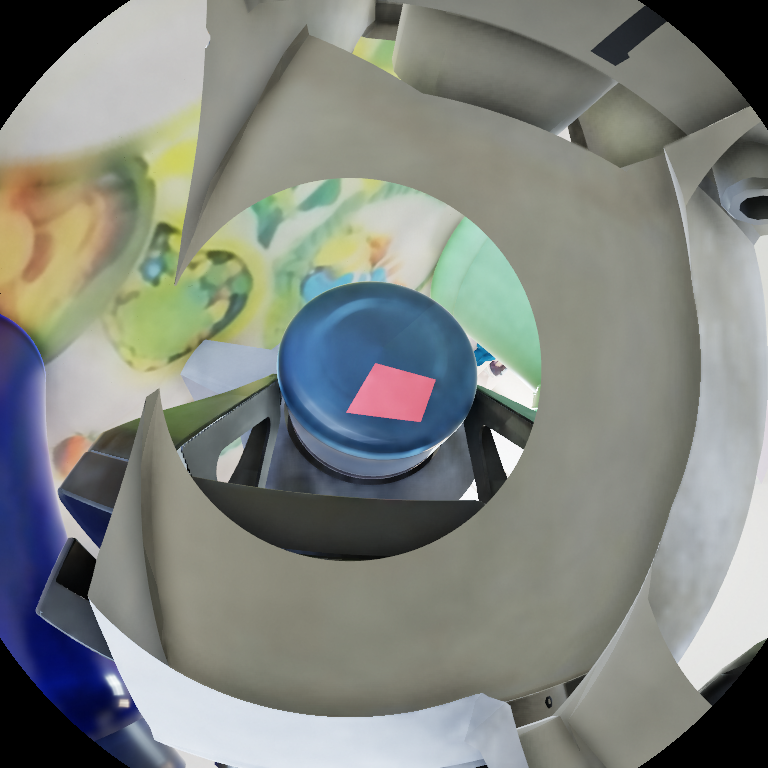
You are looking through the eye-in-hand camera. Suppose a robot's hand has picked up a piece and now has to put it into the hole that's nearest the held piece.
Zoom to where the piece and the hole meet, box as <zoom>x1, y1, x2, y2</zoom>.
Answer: <zoom>230, 260, 550, 580</zoom>
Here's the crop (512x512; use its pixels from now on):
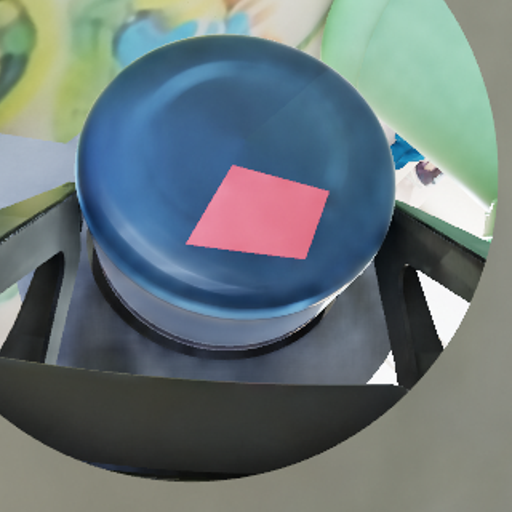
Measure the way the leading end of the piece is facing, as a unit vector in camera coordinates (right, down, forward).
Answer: [-0.15, 0.47, 0.87]
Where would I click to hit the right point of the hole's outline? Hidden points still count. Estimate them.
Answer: (346, 260)
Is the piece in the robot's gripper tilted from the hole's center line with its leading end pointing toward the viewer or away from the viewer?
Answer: away
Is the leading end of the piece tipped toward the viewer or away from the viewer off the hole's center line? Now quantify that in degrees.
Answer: away, 8°
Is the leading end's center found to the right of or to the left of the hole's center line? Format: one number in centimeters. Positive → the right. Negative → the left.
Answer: 0.06
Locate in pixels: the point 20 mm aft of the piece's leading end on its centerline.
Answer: (232, 188)
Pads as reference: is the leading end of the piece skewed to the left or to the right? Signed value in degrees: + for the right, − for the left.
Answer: -1
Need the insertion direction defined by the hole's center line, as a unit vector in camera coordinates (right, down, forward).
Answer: [-0.16, 0.59, 0.79]
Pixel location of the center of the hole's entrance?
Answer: (219, 233)
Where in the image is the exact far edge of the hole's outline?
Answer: (240, 140)
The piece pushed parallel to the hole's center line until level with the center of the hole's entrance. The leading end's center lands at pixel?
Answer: (221, 235)
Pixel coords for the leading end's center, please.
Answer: (224, 223)
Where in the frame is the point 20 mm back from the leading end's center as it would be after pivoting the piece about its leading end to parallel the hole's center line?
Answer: (234, 178)
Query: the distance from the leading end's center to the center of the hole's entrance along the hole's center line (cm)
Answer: 0.62 cm
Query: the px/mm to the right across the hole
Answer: 3.5
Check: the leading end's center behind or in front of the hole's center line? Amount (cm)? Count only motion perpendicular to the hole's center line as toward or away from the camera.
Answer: in front, 0.06 cm
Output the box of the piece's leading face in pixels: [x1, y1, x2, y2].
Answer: [94, 119, 347, 350]
